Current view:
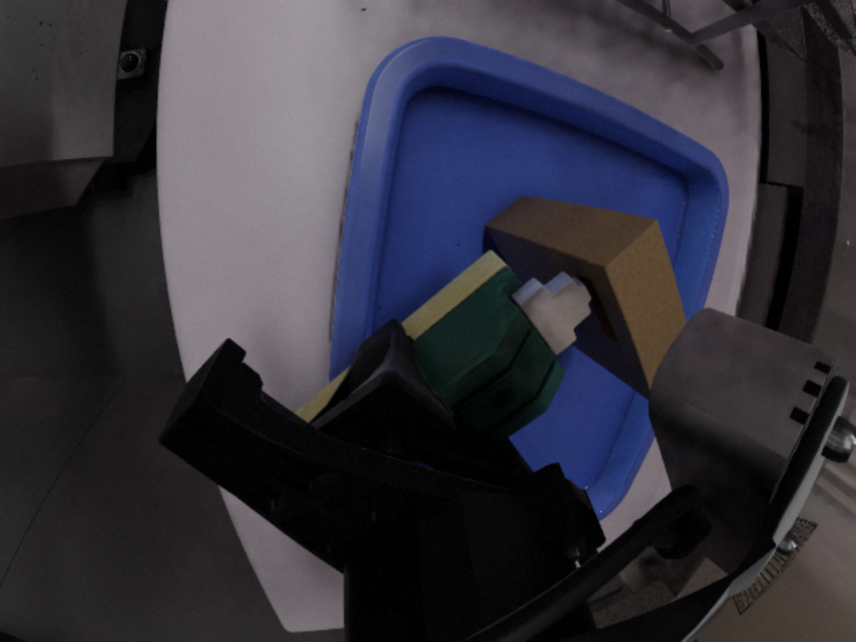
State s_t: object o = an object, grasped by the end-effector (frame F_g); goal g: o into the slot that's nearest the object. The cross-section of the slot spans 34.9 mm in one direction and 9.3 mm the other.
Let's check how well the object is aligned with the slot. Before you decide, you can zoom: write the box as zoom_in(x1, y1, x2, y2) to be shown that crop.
zoom_in(350, 140, 670, 460)
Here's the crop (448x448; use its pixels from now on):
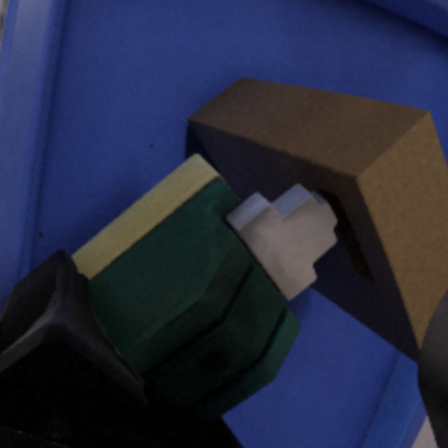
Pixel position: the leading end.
(326, 205)
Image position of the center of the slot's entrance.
(348, 237)
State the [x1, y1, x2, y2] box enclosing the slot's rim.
[317, 187, 376, 284]
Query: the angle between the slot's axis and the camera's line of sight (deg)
70 degrees
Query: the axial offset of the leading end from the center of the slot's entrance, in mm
2.8 mm
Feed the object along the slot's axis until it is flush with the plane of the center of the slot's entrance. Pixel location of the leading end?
(333, 199)
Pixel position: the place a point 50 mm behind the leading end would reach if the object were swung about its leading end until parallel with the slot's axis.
(184, 325)
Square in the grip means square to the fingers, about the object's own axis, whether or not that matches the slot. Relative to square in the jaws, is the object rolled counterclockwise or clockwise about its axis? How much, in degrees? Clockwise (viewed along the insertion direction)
clockwise, 5 degrees
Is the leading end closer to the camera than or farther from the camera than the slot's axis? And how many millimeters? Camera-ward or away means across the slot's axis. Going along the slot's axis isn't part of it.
closer, 10.5 mm
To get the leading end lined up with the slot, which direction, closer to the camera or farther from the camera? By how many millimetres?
farther, 10.5 mm
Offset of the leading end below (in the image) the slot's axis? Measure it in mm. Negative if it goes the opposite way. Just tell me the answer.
-10.7
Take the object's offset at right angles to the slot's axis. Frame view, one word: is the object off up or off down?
up
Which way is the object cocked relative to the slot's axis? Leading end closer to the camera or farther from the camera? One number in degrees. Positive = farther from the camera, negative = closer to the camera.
-10
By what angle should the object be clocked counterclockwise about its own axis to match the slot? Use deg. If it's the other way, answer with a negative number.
7
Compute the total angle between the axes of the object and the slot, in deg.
10 degrees
